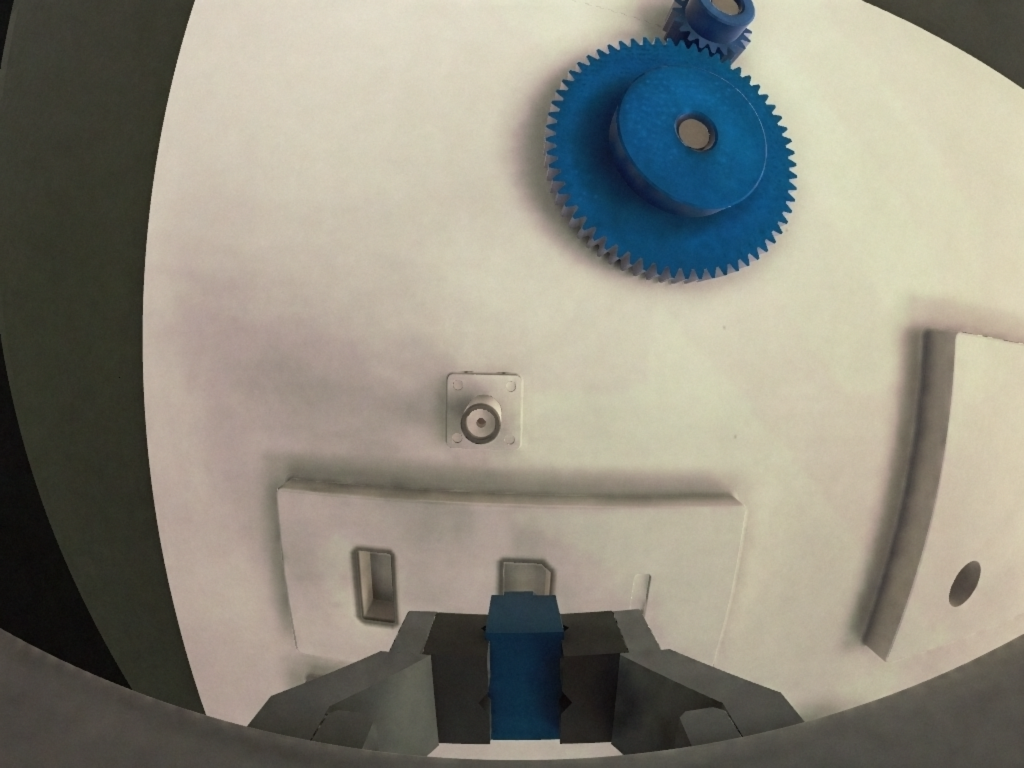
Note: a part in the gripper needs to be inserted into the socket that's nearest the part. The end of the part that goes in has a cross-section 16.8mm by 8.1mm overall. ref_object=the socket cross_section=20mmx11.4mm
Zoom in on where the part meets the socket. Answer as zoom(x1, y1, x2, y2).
zoom(370, 450, 670, 750)
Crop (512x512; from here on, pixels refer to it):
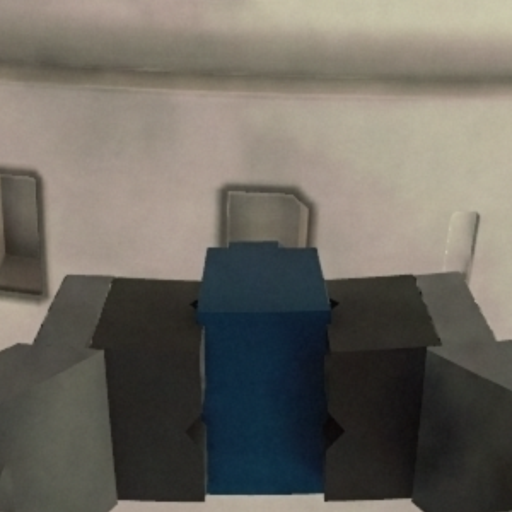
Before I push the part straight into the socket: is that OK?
Not yet. Swing the part's back end 10° to the far side, pivoting on its leading end. Twist it 3° clockwise, as seen from its back end. Shift the part 4.4 mm to the far side. Then push it straight in.
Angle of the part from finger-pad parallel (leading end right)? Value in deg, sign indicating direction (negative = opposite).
0
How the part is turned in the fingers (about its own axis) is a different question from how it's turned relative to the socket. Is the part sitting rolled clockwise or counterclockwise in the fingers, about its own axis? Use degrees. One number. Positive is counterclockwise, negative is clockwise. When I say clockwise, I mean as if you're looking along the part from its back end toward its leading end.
1
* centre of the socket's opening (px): [266, 254]
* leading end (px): [263, 303]
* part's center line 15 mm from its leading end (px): [264, 359]
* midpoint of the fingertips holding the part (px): [263, 330]
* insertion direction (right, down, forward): [0.01, -0.11, 0.99]
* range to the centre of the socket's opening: 12.5 cm
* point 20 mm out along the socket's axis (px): [269, 334]
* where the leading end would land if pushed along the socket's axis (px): [261, 227]
